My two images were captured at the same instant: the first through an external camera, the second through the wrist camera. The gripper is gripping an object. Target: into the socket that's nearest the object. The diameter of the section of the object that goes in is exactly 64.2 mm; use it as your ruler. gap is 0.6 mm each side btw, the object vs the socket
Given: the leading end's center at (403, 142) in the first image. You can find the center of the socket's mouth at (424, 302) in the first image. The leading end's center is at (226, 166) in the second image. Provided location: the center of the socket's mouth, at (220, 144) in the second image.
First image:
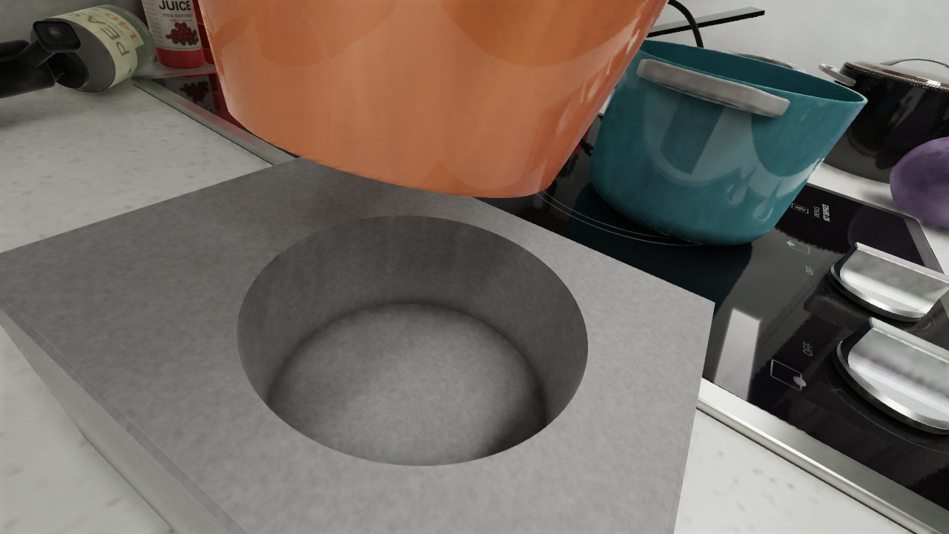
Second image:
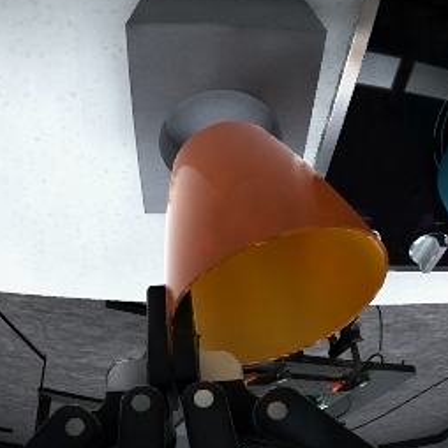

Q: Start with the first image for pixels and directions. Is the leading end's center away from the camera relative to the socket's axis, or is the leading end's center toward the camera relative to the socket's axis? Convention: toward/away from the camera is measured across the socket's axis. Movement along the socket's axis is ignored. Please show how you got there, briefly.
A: The first image: leading end at (403, 142), socket at (424, 302)
The second image: leading end at (226, 166), socket at (220, 144)
Let g be the gap along the axis, d the offset away from the first image's camera, and s the offset to the right in the first image
s ≈ -6.2 mm
In the first image it looks 25.6 mm out along the axis: 0.74 g + 0.68 d + 0.03 s = 25.6
In the second image it looks 10.1 mm out along the axis: 0.58 g - 0.43 d + 0.7 s = 10.1
Solving: g = 29.3 mm, d = 6.0 mm
Answer: Away
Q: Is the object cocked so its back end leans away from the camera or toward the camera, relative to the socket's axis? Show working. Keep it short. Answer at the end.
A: If it were straight, the object would be seen about 68° from end-on
It's seen about 79° from end-on
Its back end leans 79 - 68 = 11° away from the camera, so its leading end points toward the camera
Answer: Away
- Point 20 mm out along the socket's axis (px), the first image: (434, 215)
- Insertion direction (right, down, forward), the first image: [-0.16, 0.79, 0.60]
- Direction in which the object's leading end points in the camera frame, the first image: [-0.26, 0.87, 0.42]
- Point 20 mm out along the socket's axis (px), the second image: (221, 168)
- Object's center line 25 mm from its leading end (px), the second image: (241, 202)
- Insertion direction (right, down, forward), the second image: [-0.07, -0.73, 0.68]
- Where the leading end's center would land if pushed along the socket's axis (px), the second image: (224, 131)
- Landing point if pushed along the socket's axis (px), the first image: (395, 280)
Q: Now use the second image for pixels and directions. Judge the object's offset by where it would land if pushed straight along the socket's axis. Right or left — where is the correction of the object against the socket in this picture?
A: Left
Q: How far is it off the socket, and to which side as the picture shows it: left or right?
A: 2.1 mm to the right
